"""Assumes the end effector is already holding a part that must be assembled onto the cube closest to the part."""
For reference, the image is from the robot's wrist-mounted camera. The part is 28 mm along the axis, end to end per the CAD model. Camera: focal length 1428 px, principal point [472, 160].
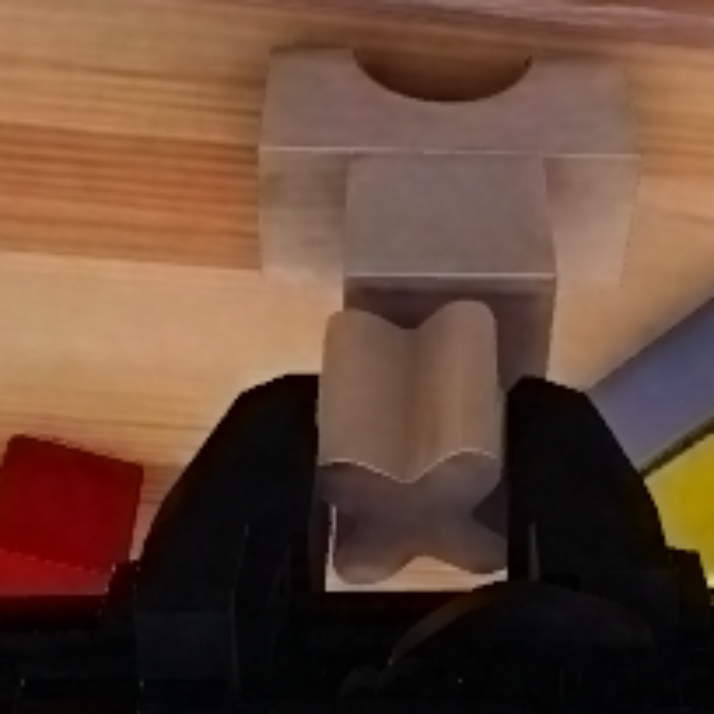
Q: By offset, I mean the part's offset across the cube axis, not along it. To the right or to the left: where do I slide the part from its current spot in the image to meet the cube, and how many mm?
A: To the right, 4.4 mm
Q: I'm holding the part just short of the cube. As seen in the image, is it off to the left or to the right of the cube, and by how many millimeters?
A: To the left, 4.4 mm
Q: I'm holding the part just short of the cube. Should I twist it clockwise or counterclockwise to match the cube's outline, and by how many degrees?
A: Clockwise, 9.1 degrees.
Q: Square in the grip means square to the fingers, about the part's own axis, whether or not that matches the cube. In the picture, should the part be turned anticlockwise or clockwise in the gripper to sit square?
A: clockwise
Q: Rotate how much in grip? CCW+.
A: -6.5°
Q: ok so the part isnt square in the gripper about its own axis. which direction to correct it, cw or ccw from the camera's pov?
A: cw
